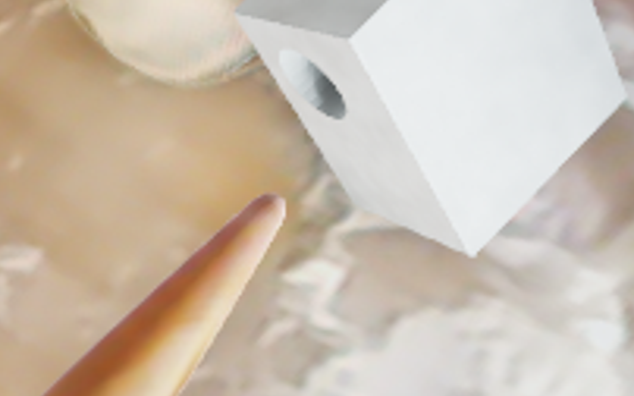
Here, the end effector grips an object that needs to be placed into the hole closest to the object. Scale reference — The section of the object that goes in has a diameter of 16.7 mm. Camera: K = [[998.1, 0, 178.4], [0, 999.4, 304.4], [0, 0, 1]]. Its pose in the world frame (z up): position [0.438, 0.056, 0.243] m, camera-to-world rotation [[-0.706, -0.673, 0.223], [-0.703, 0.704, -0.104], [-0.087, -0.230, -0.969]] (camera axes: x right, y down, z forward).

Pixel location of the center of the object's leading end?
[277, 198]

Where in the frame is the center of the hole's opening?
[312, 85]

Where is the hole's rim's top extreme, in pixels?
[280, 52]

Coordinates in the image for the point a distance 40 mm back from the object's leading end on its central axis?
[147, 357]

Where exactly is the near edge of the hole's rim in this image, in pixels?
[323, 72]

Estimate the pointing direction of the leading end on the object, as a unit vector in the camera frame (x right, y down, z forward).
[0.61, -0.74, 0.28]

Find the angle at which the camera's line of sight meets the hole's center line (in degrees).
70°

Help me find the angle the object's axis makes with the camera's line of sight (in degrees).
66°

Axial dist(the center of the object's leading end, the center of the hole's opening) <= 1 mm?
No

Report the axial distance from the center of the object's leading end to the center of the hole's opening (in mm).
19.6 mm

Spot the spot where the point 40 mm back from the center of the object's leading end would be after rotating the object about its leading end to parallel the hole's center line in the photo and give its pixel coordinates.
[129, 347]

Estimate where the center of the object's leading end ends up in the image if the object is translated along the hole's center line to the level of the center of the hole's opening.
[348, 128]

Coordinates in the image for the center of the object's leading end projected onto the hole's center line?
[240, 156]

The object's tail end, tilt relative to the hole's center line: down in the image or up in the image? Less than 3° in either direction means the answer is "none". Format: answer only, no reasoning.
Down

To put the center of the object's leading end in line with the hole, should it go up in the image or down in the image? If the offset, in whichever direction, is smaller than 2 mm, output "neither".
Up

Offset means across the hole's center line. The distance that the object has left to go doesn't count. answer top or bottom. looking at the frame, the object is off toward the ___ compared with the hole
bottom

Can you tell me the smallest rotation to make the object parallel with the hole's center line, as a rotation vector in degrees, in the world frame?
[-9, 0, -7]

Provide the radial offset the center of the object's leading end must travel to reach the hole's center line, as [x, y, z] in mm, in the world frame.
[9.6, 0.0, 5.3]

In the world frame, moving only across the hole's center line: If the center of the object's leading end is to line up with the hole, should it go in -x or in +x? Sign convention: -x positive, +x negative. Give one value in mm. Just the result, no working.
-9.6

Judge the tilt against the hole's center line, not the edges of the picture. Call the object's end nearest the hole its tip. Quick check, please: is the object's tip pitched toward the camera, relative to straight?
No

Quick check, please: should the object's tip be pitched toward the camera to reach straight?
Yes

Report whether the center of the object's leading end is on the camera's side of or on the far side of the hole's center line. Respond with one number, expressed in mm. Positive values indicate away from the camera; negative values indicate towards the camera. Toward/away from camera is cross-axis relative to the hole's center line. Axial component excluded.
2.6

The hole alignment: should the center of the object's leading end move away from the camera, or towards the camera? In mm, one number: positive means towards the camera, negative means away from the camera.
2.6

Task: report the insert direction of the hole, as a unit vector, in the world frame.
[0.00, -1.00, 0.00]

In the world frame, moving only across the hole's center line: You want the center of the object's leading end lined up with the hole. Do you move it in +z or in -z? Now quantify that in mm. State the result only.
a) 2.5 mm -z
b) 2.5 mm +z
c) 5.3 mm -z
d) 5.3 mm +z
d

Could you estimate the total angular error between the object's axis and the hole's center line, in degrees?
11°
